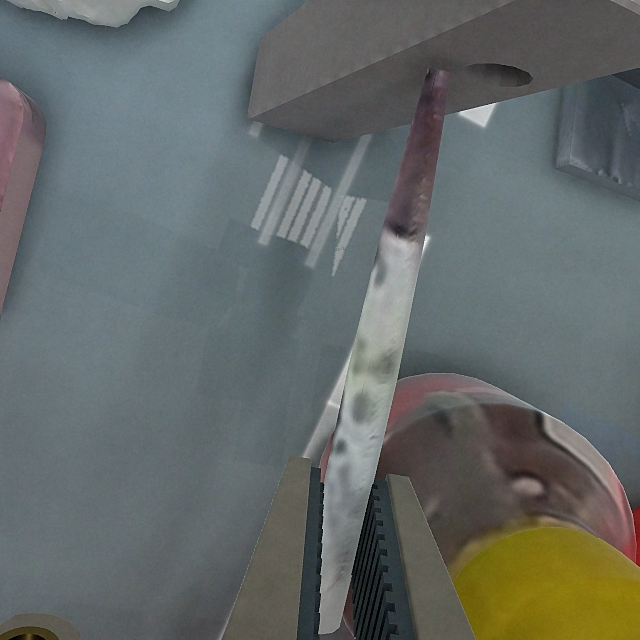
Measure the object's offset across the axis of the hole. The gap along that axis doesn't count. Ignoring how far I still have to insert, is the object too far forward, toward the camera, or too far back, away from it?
It's too far forward.

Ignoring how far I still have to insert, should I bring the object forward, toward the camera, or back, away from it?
I should bring it back.

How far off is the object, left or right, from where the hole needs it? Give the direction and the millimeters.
9 mm left

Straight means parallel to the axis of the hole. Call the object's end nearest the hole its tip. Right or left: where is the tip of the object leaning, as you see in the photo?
right

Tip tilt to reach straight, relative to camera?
8° away from the camera.
